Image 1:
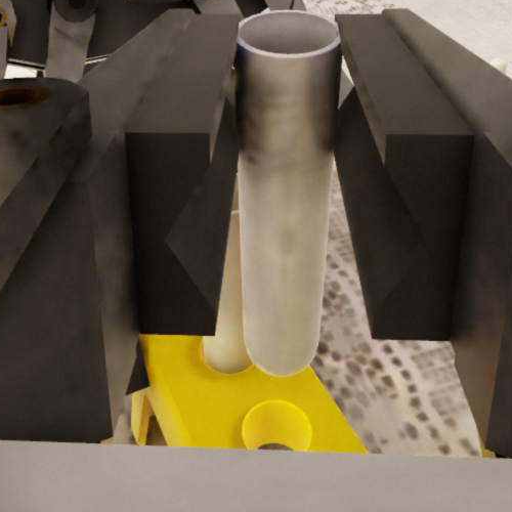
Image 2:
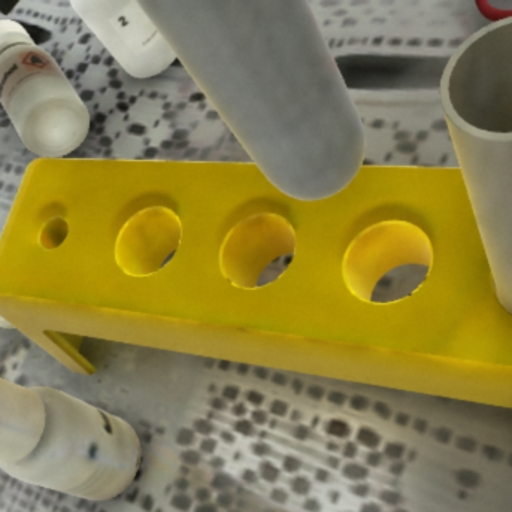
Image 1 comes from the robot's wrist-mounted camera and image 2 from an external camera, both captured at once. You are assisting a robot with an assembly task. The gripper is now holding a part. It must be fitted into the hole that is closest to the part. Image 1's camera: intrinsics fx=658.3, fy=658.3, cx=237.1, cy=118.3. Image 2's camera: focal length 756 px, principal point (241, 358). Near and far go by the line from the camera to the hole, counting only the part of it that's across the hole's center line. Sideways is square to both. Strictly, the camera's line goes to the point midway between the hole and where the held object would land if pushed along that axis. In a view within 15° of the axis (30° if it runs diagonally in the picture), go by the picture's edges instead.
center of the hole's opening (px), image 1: (276, 430)
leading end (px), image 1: (280, 354)
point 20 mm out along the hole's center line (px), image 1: (279, 377)
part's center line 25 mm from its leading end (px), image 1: (282, 271)
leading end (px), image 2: (323, 167)
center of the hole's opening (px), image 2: (386, 261)
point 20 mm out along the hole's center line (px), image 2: (355, 208)
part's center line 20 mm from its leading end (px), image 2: (272, 80)
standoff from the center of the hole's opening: 30.5 mm
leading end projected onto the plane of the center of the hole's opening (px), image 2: (376, 255)
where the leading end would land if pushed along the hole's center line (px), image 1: (277, 439)
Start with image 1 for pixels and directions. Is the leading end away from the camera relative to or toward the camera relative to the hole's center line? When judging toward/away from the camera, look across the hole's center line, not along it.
toward
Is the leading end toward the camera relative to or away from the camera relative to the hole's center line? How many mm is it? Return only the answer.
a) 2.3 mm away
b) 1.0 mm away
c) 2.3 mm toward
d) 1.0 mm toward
c
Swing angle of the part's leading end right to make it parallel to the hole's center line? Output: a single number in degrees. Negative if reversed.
-1
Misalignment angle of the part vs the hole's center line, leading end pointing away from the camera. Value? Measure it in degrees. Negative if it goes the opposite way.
+1
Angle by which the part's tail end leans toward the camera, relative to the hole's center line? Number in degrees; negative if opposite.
+1
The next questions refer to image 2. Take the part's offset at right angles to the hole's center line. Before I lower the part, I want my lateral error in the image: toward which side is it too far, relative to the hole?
The left.
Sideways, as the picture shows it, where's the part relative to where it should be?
Too far left
